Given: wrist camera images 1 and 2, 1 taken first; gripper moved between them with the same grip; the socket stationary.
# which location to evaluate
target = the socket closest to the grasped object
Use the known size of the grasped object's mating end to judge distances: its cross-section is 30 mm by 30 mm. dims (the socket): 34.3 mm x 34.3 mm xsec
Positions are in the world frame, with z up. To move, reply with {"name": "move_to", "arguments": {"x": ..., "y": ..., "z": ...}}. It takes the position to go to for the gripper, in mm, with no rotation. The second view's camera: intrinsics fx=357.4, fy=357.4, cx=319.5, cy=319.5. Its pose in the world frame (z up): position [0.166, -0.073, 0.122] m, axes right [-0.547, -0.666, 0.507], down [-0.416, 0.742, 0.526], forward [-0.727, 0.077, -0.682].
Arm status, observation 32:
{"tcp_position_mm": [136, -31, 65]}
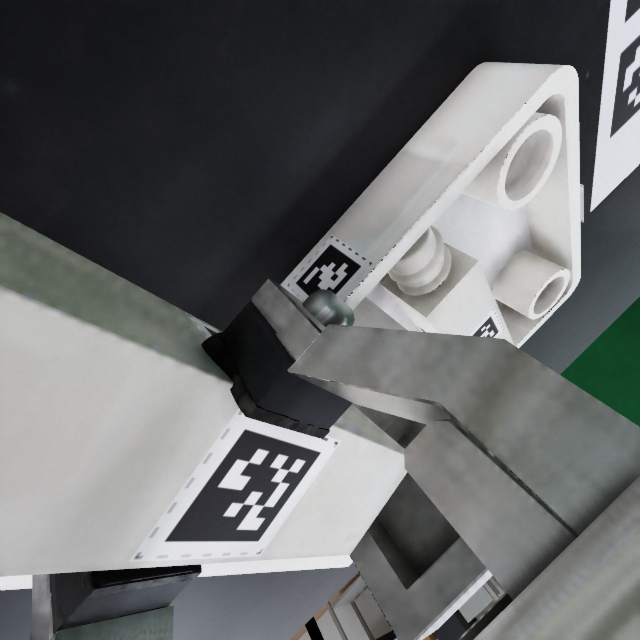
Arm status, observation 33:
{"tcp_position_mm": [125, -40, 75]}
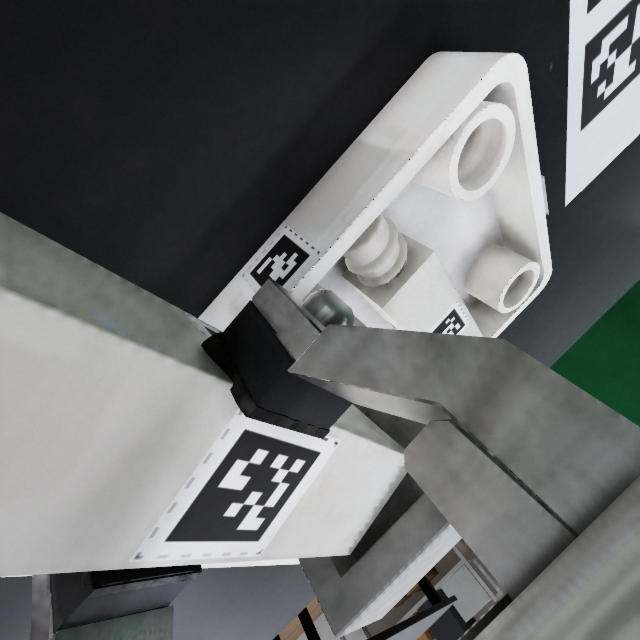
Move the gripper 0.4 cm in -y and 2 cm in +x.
{"name": "move_to", "arguments": {"x": 145, "y": -44, "z": 75}}

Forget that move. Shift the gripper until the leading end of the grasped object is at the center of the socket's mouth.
{"name": "move_to", "arguments": {"x": 122, "y": -38, "z": 76}}

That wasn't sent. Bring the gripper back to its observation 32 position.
{"name": "move_to", "arguments": {"x": 136, "y": -31, "z": 65}}
